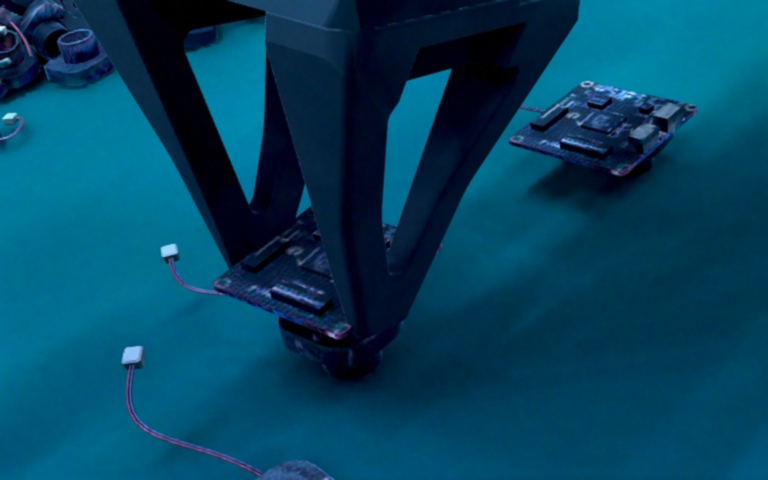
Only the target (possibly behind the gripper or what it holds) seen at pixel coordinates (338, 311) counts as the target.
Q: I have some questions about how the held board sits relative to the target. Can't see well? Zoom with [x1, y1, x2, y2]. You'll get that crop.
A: [150, 100, 480, 430]
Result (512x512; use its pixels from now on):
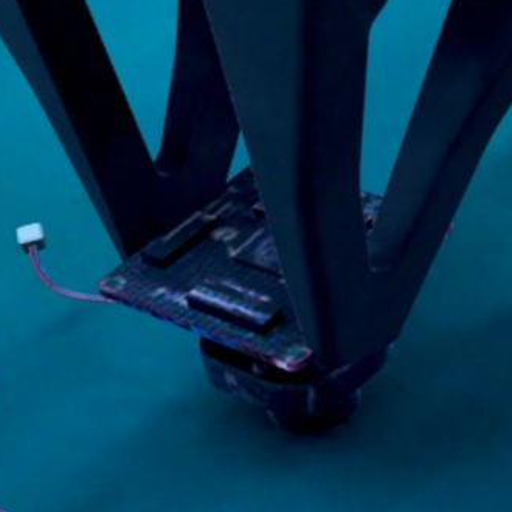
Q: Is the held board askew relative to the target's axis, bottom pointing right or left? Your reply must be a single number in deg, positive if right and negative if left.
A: -2
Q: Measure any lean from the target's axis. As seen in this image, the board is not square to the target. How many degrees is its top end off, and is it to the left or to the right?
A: 2 degrees, to the right
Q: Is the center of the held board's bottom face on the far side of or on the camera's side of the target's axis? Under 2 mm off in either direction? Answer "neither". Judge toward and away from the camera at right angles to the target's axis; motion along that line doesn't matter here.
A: neither
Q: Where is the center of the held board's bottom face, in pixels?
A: (277, 263)
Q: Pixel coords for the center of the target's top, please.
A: (292, 327)
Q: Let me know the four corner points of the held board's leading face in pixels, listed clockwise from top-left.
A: (95, 296), (259, 167), (457, 230), (297, 377)
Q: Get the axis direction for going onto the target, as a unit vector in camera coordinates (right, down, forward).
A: [0.16, 0.83, 0.54]
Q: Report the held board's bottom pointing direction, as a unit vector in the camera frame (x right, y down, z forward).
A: [0.12, 0.82, 0.56]
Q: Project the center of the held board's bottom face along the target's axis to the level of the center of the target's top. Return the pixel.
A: (292, 329)
